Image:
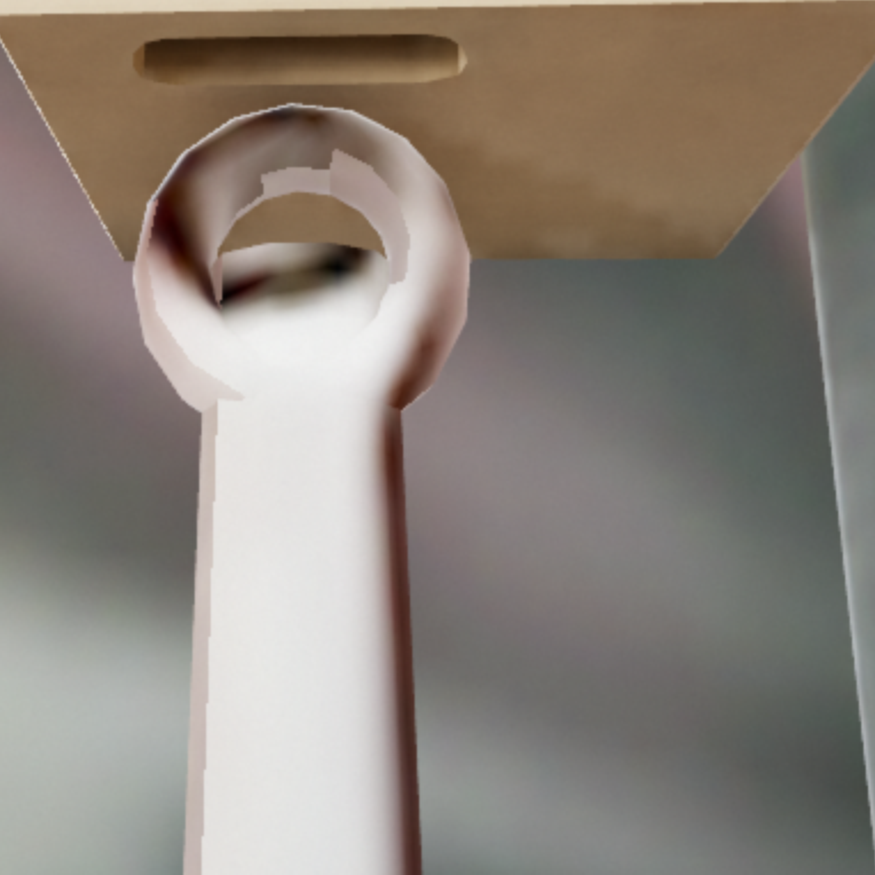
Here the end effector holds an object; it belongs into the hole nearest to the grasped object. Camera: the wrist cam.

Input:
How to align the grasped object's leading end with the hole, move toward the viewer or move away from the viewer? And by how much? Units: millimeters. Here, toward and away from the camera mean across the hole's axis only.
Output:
toward, 3.5 mm

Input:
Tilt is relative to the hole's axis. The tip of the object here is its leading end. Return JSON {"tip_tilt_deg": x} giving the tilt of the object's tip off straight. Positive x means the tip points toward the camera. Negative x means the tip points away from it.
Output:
{"tip_tilt_deg": -10.1}

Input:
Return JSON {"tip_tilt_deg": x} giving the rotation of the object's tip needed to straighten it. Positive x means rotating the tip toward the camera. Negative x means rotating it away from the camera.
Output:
{"tip_tilt_deg": 10.1}

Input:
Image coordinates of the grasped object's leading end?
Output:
(297, 109)

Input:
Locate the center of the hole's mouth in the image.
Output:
(298, 61)

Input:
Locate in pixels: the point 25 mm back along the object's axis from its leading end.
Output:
(296, 382)

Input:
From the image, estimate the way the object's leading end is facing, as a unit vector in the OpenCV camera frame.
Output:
[0.00, -0.88, 0.48]

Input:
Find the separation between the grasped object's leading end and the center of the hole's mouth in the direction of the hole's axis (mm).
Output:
2.6 mm

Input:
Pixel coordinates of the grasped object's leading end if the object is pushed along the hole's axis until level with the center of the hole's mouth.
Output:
(298, 81)
